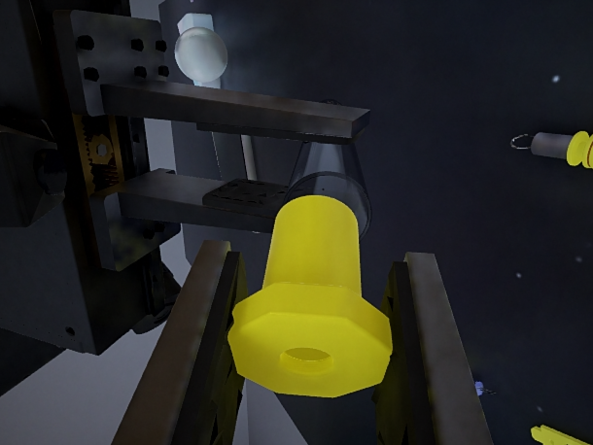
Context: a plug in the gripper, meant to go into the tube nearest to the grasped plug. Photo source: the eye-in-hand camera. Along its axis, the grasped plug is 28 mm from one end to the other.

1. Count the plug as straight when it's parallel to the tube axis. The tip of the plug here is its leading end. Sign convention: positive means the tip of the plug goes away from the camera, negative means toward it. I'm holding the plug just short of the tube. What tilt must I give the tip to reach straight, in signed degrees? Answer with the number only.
20
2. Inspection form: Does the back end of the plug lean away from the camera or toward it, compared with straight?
The back end leans 20° away from the camera.
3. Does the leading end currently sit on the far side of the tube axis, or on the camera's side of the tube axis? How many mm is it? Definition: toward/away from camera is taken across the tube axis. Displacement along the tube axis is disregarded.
camera's side, 0.1 mm
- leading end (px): [316, 226]
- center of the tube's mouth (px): [326, 216]
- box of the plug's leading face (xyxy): [275, 193, 357, 254]
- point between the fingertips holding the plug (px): [313, 301]
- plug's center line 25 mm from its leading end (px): [308, 340]
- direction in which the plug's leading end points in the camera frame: [0.08, -0.70, 0.71]
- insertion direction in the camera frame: [0.08, -0.41, 0.91]
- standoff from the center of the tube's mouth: 5.8 mm
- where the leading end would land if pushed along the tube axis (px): [317, 215]
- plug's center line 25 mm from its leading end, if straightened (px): [310, 297]
